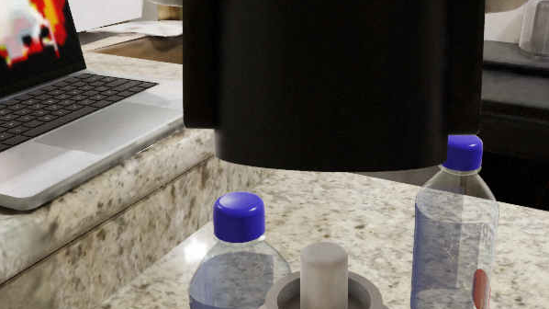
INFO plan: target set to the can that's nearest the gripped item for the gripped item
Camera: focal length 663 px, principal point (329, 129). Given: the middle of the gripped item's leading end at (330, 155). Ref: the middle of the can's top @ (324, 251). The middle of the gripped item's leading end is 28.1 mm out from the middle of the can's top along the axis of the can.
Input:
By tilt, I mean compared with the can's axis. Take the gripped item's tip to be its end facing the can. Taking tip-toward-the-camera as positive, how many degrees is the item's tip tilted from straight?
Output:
15 degrees
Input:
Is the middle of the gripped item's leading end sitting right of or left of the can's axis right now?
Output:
right
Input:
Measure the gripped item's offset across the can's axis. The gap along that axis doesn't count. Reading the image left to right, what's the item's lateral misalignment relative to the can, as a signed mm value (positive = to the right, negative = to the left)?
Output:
+1 mm
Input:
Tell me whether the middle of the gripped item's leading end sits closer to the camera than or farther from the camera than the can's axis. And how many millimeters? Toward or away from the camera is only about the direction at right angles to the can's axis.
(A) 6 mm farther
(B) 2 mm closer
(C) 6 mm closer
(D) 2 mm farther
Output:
C
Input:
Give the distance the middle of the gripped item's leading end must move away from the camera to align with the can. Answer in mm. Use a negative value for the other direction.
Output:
6
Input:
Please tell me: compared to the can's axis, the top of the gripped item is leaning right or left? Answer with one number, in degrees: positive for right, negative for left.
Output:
1
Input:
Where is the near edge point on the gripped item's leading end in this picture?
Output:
(331, 173)
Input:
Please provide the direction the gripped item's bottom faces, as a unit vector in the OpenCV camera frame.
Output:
[-0.02, 1.00, 0.09]
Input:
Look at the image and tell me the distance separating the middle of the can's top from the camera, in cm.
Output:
16.7 cm
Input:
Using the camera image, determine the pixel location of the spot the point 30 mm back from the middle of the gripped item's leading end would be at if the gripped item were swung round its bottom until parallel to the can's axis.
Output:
(331, 22)
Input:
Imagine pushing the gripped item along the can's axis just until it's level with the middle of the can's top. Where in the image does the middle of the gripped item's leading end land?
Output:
(329, 265)
